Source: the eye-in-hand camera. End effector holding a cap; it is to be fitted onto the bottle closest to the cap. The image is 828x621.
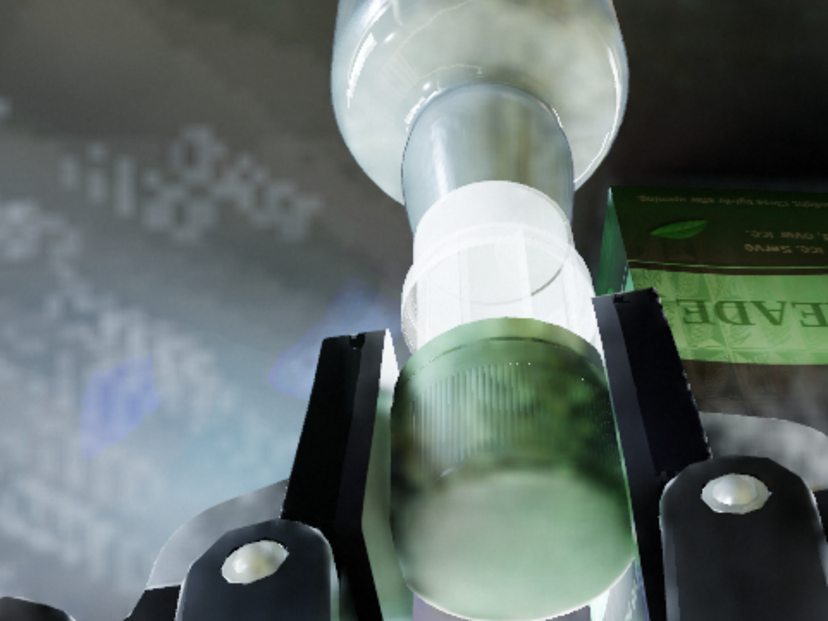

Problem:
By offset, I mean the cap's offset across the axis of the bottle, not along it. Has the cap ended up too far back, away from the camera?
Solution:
No
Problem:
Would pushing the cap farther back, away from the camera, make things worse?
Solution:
No
